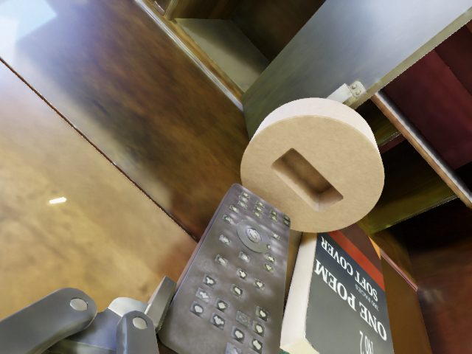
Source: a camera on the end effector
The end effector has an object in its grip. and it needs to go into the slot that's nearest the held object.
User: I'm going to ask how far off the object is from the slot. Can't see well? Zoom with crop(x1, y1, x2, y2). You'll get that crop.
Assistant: crop(100, 64, 390, 354)
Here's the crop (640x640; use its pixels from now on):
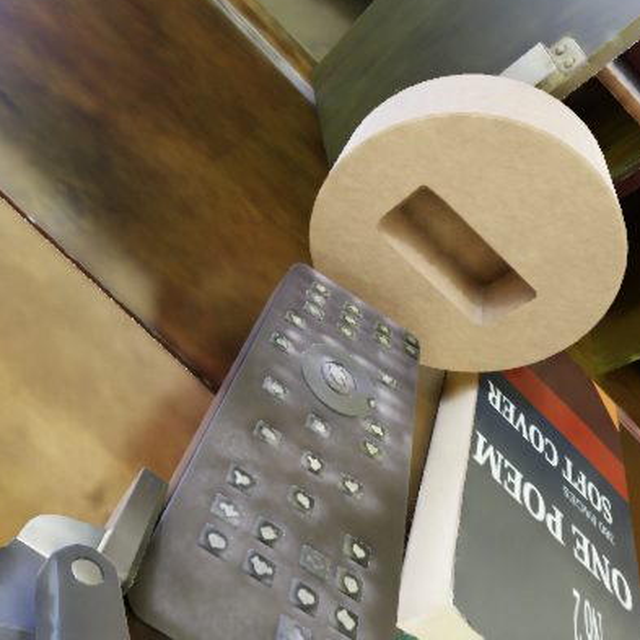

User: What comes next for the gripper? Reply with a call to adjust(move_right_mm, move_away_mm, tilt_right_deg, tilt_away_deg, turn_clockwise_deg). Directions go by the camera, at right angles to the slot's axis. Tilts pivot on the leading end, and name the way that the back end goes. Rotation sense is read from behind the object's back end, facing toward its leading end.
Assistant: adjust(34.6, -27.1, -3, 7, 11)

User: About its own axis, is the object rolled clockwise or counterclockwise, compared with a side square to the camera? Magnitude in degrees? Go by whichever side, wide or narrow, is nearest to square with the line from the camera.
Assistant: 19° clockwise
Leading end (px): (344, 316)
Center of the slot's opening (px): (454, 260)
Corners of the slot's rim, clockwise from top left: (370, 225), (425, 181), (540, 295), (479, 329)
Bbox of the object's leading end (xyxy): [274, 259, 418, 370]
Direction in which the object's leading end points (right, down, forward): [0.23, -0.44, 0.87]
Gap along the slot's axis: 18.1 mm
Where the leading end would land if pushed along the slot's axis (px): (354, 290)
